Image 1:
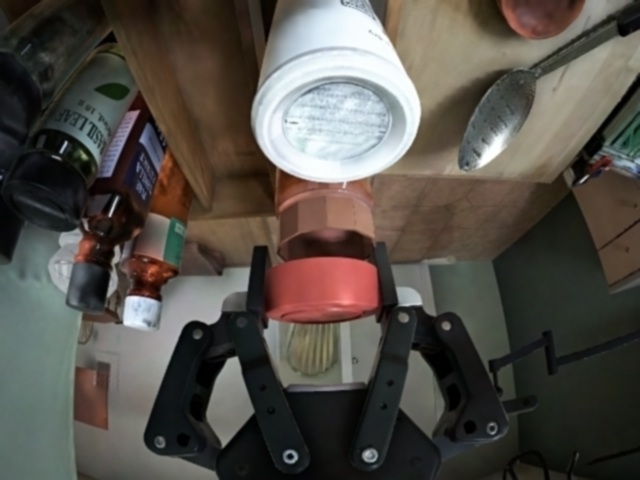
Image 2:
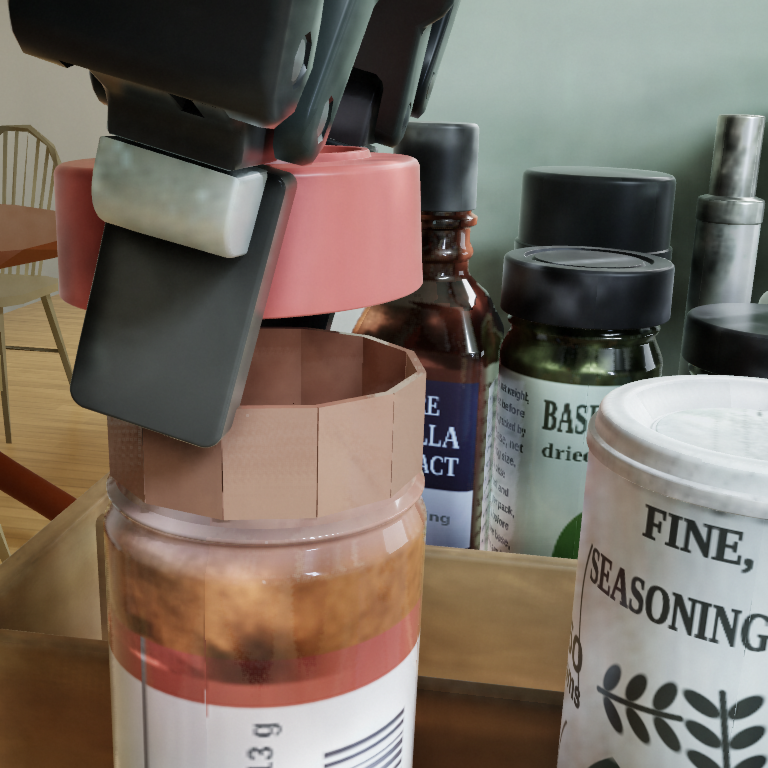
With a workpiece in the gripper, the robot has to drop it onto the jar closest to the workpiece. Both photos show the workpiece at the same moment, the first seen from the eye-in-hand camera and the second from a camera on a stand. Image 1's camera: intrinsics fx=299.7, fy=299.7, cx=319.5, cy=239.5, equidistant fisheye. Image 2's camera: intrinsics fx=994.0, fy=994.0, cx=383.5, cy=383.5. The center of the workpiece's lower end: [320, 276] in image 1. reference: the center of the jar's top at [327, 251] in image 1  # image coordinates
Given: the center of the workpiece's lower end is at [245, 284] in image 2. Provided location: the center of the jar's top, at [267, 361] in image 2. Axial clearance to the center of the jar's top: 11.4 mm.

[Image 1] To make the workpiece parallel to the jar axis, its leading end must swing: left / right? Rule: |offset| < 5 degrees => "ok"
ok
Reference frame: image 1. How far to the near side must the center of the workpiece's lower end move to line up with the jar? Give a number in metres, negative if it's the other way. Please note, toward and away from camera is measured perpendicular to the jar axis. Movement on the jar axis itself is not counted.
0.005
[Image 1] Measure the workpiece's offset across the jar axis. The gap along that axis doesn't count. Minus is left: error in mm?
-4 mm
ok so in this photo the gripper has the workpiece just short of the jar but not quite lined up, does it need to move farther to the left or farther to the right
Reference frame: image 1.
farther to the right
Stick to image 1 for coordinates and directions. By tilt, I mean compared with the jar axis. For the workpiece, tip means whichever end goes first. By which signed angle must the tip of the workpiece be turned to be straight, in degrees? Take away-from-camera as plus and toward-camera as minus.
+2°
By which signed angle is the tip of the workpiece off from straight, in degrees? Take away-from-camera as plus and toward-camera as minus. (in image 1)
-2°
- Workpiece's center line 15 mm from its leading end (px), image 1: [322, 306]
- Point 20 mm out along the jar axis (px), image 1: [329, 290]
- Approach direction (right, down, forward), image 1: [-0.05, -0.90, 0.44]
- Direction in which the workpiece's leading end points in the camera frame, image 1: [-0.04, -0.91, 0.41]
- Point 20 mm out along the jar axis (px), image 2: [267, 234]
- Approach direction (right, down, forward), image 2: [-0.03, 0.96, 0.28]
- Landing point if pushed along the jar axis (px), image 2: [245, 353]
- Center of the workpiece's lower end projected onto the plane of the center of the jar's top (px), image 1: [319, 255]
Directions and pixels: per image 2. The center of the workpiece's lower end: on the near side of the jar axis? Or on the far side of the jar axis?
Far side
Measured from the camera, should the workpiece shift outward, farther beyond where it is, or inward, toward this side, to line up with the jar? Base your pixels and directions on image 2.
Inward
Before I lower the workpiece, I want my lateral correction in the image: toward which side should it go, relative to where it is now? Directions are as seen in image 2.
The right.
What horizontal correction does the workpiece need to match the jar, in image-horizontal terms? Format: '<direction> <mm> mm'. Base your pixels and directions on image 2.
right 3 mm
